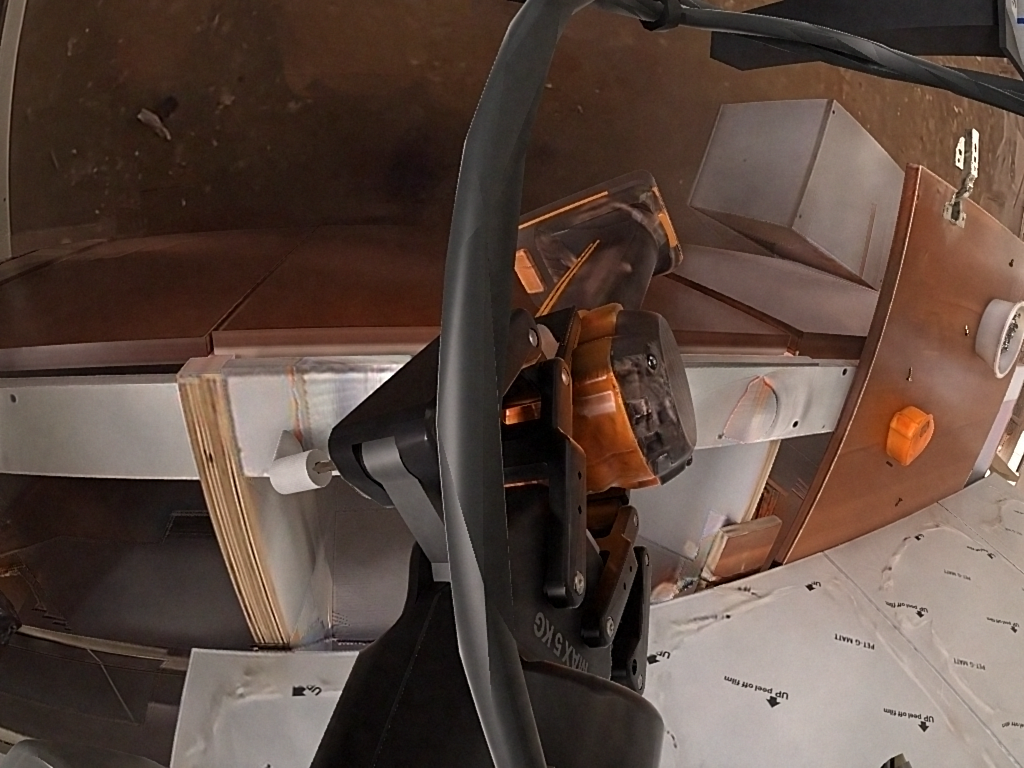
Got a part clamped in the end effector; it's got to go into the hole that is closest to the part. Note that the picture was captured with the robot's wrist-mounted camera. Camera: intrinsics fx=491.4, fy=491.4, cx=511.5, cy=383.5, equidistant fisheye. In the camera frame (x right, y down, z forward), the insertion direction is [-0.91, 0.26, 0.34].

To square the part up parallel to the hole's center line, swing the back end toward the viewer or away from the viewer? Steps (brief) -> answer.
Leading end at [313, 469]
50 mm back along its center line: [375, 455]
If it were straight, that would be at [382, 452]
The difference has a component of 7.0 px toward the viewer
At about 1.21 px/mm, that's 7.0 / 1.21 = 5.8 mm
Its back end leans asin(5.8 / 50) = 7° that way, so its leading end points away from the viewer
Answer: Away
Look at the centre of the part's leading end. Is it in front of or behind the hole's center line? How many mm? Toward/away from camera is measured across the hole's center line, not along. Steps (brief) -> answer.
Leading end at [313, 469], hole at [319, 467]
Gap along the axis ≈ 3.0 mm
Pushed straight in, it lands at [309, 470]
Its miss has a component of 9.8 px toward the viewer
Scale that way ≈ 1.22 px/mm
Offset = 9.8 / 1.22 = 8.0 mm
Answer: 8.0 mm in front
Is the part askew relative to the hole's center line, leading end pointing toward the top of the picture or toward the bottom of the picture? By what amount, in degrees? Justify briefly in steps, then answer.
Leading end at [313, 469]
50 mm back along its center line: [375, 455]
If it were straight, that would be at [382, 452]
The difference has a component of 1.0 px toward the bottom of the picture
At about 2.04 px/mm, that's 1.0 / 2.04 = 0.5 mm
Its back end leans asin(0.5 / 50) = 1° that way, so its leading end points toward the top of the picture
Answer: 1° up
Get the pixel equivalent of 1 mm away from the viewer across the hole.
1.2
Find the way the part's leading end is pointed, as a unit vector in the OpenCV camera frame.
[-0.86, 0.25, 0.44]
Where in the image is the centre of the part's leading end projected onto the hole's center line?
[323, 467]
